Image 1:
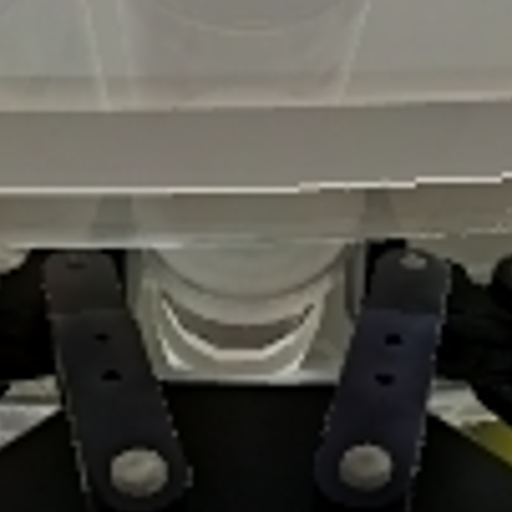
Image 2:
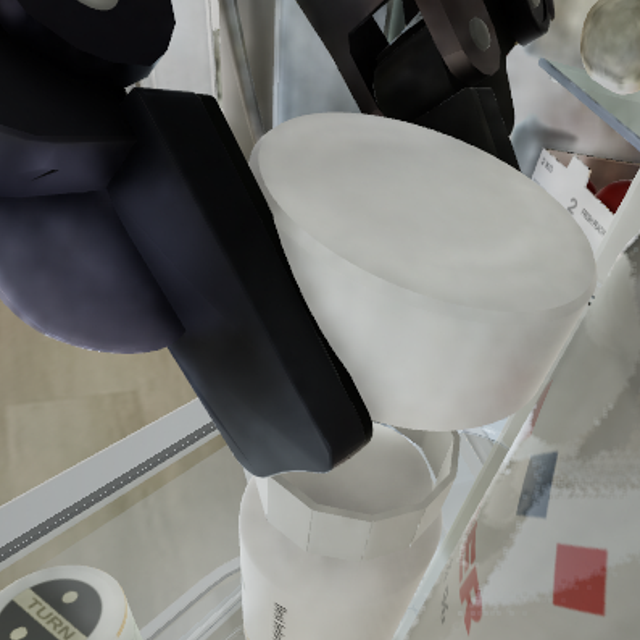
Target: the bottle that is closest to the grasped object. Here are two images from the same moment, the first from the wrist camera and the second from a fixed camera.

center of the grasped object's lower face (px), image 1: (246, 221)
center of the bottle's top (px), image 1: (240, 272)
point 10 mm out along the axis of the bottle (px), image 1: (242, 260)
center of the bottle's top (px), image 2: (365, 433)
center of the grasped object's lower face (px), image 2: (408, 316)
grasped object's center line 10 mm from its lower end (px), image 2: (426, 259)
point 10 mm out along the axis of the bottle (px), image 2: (374, 398)
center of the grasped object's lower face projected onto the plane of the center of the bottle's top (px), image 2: (375, 442)
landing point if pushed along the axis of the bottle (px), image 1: (241, 261)
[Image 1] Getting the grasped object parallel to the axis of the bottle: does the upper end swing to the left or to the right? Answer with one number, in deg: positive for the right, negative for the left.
1.1
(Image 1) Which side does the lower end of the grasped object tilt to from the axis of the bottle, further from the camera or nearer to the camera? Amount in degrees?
0.8° nearer
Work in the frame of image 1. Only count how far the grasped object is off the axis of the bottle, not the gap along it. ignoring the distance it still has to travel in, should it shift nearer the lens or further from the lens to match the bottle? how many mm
nearer the lens, 2.6 mm
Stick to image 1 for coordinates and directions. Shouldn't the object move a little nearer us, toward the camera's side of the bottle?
Yes
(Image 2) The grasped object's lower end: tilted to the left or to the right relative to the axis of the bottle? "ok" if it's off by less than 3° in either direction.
ok
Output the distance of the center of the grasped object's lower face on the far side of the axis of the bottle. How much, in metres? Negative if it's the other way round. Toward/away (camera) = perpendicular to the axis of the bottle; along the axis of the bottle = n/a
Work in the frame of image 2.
-0.0015
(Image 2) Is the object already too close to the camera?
Yes
